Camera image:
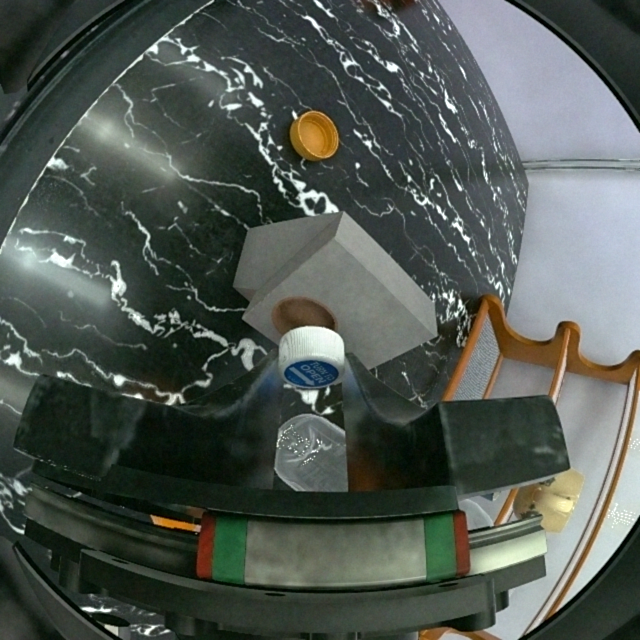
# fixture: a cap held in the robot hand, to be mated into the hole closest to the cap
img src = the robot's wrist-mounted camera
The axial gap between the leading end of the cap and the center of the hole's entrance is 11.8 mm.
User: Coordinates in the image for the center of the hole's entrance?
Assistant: (304, 323)

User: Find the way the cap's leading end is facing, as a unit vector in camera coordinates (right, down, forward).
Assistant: [-0.01, -0.77, 0.63]

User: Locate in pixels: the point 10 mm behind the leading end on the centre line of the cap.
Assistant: (311, 363)

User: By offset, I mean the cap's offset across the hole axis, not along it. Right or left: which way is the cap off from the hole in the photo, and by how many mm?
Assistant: Right, 6.7 mm

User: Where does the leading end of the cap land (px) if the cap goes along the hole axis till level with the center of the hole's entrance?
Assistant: (316, 328)

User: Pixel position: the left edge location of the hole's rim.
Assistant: (274, 313)

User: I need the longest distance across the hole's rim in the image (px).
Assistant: 63

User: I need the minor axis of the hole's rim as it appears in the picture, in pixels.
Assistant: 43

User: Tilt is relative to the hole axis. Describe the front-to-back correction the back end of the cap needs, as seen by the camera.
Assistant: Leaning toward the camera

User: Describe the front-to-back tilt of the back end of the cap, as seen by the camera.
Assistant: Leaning away from the camera

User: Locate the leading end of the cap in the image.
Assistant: (311, 345)

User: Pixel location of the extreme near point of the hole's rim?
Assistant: (310, 300)

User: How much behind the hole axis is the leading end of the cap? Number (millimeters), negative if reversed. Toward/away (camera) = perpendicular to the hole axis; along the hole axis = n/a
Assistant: 0.8

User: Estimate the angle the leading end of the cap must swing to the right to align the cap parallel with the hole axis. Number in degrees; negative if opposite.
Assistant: 13

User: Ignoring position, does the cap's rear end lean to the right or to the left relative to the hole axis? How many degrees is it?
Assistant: 13° right
